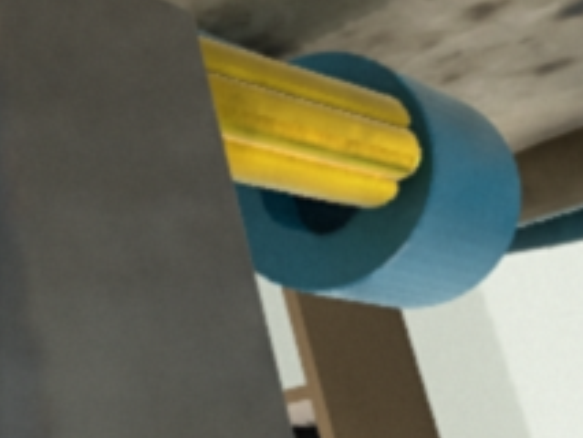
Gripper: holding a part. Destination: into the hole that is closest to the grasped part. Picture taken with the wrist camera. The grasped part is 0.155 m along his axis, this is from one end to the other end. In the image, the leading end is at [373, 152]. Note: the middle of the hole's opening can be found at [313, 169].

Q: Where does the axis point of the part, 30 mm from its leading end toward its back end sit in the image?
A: [237, 116]
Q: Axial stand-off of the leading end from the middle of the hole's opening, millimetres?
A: 1.5 mm
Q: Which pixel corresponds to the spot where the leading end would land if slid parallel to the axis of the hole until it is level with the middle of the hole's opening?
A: [378, 154]
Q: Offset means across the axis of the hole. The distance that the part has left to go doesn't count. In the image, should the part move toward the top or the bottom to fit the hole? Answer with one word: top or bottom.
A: bottom
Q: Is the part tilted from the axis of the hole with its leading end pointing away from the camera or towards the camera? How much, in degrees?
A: towards, 6°
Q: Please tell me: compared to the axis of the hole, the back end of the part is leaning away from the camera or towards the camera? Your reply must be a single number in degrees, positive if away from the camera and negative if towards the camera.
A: 6
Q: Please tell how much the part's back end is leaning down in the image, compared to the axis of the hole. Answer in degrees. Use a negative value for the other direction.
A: 3
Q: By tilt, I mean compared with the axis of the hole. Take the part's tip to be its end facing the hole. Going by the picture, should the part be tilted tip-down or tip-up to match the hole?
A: tip-down
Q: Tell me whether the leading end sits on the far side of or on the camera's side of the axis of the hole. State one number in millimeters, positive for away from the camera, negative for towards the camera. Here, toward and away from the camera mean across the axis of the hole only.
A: -9.1
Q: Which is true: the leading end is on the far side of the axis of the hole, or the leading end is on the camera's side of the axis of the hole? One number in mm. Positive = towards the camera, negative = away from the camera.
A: 9.1
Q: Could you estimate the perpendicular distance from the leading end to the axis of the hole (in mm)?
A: 10.4 mm
